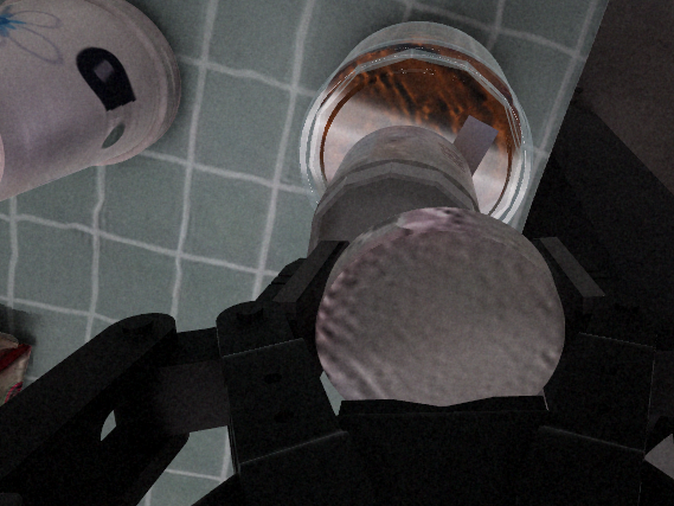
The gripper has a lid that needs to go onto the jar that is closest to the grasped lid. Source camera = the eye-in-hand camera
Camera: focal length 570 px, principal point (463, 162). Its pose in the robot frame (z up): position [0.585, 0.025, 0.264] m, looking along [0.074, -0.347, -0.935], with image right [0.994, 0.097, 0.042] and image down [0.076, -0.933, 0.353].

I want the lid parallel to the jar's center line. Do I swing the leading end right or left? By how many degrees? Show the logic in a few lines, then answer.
Leading end at (441, 311)
10 mm back along its center line: (441, 339)
If it were straight, that would be at (441, 338)
The difference has a component of 0.2 px right
At about 4.58 px/mm, that's 0.2 / 4.58 = 0.0 mm
Its back end leans asin(0.0 / 10) = 0° that way
Answer: 0°

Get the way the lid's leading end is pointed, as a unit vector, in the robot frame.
[0.00, 0.02, -1.00]

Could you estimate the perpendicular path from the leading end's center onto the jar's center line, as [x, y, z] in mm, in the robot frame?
[-12.1, -0.3, 0.0]

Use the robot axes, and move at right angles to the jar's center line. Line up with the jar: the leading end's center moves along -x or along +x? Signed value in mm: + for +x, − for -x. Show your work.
Move right ≈ -12.1 mm, along [1.00, 0.02, 0.00]
Move to the far side ≈ 0.1 mm, along [0.02, -1.00, 0.00]
x: -12.1 × 1.0 + 0.1 × 0.02 = -12.1 mm
Answer: -12.1

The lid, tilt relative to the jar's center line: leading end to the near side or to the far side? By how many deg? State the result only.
1° to the near side

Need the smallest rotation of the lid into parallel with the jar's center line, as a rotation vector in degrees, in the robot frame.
[-1, 0, 0]
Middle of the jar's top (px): (396, 255)
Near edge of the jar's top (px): (400, 172)
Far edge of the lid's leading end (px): (433, 401)
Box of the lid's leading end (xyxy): [323, 207, 556, 400]
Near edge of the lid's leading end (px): (449, 206)
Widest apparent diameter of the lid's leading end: 233 px
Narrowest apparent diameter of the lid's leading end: 194 px
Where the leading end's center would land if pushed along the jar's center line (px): (440, 256)
